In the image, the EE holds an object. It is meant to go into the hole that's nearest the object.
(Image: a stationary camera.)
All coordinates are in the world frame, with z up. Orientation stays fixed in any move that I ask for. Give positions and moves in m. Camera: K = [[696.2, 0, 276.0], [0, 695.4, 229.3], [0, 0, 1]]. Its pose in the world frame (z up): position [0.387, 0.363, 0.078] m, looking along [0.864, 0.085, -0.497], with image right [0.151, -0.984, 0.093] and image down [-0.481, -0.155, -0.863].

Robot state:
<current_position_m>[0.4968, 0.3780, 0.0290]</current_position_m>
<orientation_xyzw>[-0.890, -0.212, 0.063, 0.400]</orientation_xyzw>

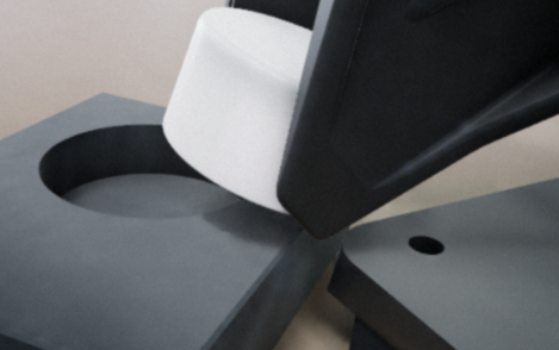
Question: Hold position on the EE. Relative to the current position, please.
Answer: [0.0000, 0.0000, 0.0000]

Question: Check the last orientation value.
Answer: [-0.890, -0.212, 0.063, 0.400]

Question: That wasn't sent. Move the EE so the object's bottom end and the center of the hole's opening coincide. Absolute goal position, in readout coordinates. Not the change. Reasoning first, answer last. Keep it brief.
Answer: Now at [0.4968, 0.3780, 0.0290]
Move by [0.0064, 0.0232, -0.0078]
x: 0.4968 + 0.0064 = 0.5032
y: 0.3780 + 0.0232 = 0.4012
z: 0.0290 - 0.0078 = 0.0212
=> [0.5032, 0.4012, 0.0212]
